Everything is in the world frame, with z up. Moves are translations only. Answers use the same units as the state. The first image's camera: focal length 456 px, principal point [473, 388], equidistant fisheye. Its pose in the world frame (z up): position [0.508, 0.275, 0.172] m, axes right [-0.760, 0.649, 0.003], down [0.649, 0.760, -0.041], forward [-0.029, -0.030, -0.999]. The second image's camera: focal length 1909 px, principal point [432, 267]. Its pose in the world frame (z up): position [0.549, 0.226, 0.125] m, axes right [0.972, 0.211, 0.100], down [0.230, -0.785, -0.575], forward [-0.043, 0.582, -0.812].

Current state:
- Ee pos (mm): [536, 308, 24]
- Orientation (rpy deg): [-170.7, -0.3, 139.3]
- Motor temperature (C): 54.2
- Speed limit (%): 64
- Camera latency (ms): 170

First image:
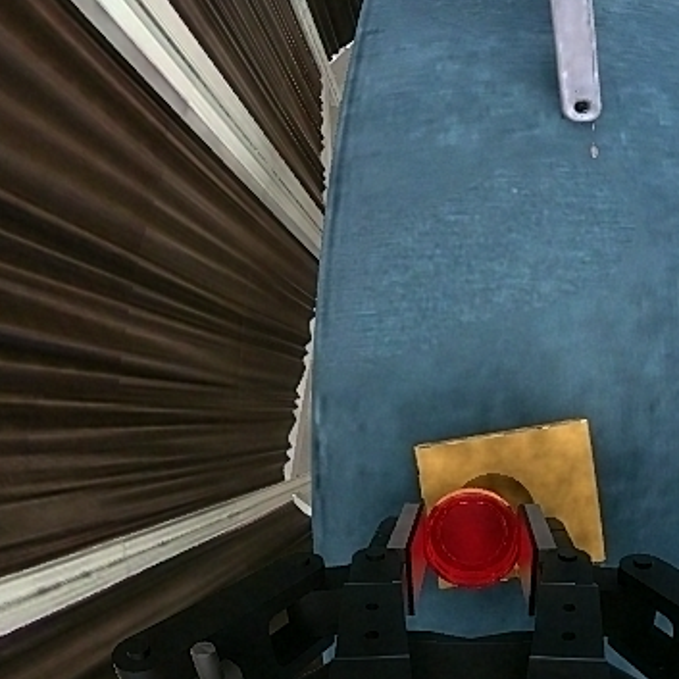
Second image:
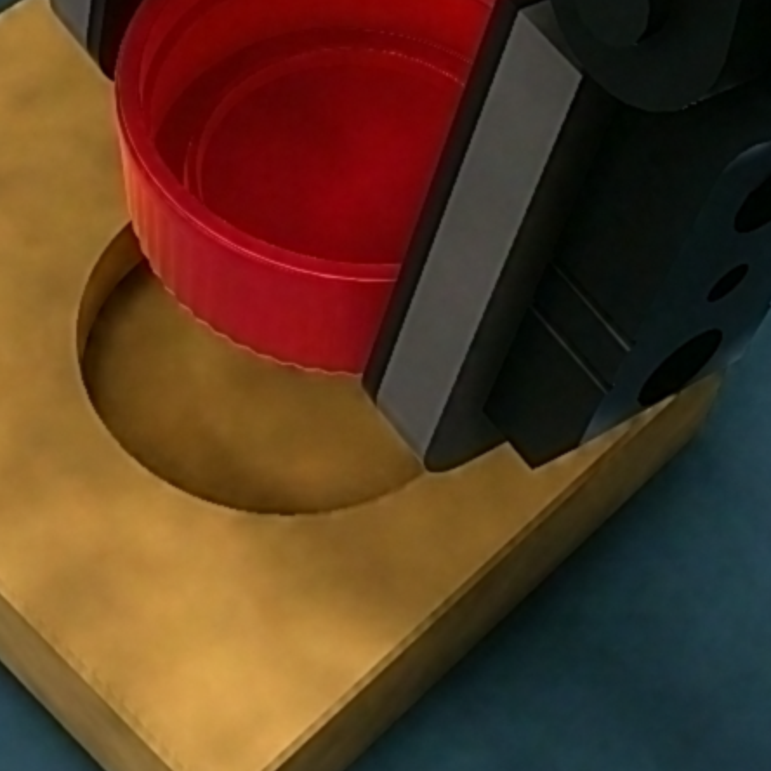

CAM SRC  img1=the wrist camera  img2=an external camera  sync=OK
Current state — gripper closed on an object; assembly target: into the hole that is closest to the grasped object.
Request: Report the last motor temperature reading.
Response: 54.2 C

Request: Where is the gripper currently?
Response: [536, 308, 24]
